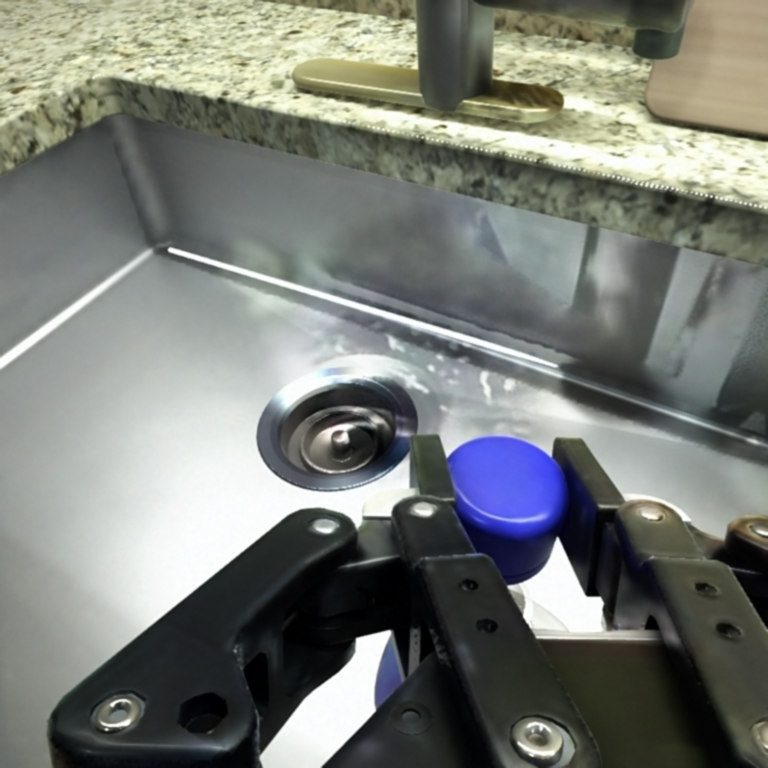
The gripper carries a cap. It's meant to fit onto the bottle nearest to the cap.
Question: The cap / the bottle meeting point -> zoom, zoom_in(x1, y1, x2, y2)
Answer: zoom_in(330, 400, 610, 680)
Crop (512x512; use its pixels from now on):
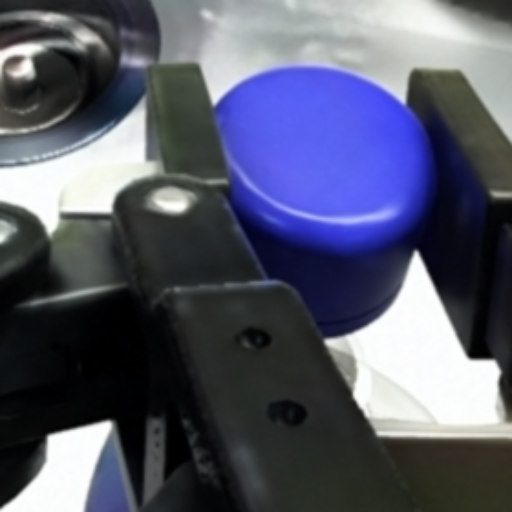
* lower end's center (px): [297, 243]
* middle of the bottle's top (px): [286, 367]
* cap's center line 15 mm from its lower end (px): [313, 176]
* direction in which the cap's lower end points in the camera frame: [-0.03, 0.73, 0.68]
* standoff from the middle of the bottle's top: 31.7 mm
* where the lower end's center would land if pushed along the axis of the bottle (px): [289, 351]
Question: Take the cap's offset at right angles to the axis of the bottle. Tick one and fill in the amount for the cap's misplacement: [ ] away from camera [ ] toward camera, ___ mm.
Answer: Away from camera, 2.7 mm
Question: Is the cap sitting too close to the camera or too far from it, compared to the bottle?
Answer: Too far
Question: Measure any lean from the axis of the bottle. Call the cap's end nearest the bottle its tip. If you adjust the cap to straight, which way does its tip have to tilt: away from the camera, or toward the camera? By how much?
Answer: Away from the camera, 4 degrees
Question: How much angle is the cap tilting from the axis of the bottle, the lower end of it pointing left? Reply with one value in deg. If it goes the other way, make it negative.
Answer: 5
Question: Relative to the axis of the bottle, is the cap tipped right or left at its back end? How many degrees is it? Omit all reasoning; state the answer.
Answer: 5° right
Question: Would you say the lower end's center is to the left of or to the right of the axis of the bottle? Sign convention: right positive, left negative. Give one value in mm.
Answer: 0.1
